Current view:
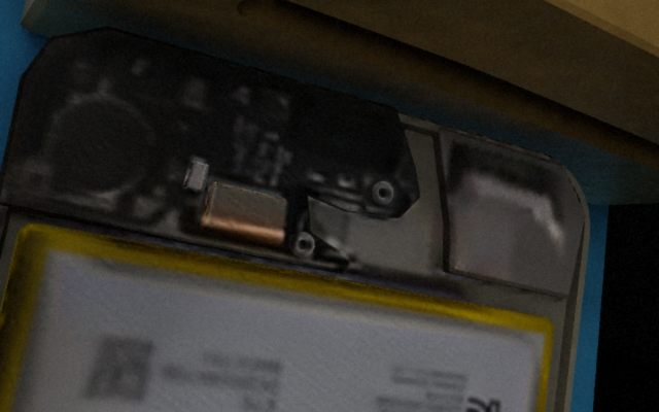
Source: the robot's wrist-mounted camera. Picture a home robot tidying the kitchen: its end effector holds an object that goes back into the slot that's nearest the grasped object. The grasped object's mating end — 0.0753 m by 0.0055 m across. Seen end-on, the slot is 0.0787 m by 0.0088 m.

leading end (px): (356, 100)
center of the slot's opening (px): (534, 109)
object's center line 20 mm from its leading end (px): (328, 257)
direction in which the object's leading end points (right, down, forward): [0.17, -0.97, 0.14]
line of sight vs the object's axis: 73°
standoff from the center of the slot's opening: 1.8 mm
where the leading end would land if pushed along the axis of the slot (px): (358, 86)
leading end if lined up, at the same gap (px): (532, 123)
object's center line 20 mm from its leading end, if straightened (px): (331, 257)
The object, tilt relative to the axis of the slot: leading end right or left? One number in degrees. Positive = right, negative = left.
1
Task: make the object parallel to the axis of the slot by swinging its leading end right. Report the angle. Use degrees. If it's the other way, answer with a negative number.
-1
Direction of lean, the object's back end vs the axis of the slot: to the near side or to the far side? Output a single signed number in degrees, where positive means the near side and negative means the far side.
1
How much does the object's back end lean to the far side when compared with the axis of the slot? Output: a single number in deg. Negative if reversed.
-1
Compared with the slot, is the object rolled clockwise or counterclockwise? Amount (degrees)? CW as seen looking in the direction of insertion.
10° counterclockwise
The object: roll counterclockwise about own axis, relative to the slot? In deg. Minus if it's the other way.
10
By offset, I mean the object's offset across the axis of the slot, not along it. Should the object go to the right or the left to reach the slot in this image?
The right
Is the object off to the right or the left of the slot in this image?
The left
